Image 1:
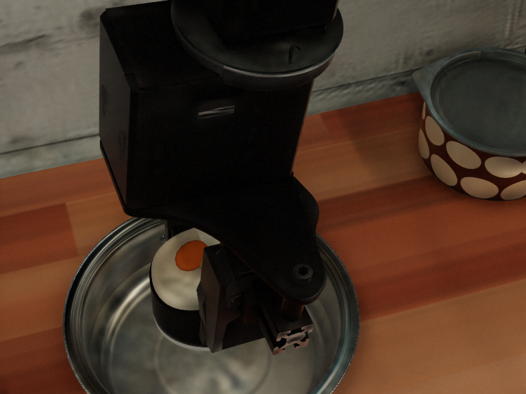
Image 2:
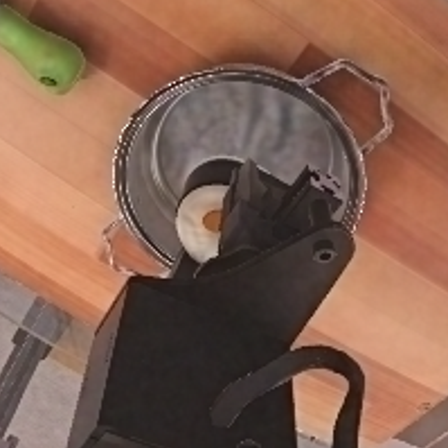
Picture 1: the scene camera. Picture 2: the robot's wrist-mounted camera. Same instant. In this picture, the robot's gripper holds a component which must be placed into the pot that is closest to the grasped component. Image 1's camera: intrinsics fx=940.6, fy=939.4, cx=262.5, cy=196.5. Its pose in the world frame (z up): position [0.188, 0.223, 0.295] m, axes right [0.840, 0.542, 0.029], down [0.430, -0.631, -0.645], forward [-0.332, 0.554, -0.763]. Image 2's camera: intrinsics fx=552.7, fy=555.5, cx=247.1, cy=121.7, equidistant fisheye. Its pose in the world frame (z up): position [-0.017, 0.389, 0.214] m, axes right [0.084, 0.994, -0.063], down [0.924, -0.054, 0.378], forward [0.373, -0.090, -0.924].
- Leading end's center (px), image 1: (210, 307)
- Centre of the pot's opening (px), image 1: (212, 309)
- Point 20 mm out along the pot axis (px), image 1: (211, 274)
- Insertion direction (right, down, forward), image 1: [-0.03, 0.65, 0.76]
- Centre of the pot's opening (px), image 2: (236, 192)
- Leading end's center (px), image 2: (234, 195)
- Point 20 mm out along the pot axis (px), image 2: (232, 220)
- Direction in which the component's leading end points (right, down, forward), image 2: [0.07, -0.39, 0.92]
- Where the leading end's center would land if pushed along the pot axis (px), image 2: (235, 192)
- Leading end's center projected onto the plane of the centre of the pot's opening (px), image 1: (211, 311)
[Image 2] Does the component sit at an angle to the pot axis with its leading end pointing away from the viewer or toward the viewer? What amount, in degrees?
Toward, 1 degree
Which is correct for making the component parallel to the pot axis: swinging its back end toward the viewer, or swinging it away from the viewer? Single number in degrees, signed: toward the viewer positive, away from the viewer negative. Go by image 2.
1
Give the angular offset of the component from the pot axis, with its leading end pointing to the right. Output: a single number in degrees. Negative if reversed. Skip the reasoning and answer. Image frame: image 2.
0
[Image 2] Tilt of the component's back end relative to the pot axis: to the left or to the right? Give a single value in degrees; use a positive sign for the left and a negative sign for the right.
0
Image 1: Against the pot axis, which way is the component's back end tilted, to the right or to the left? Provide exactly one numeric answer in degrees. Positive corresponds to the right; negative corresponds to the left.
0
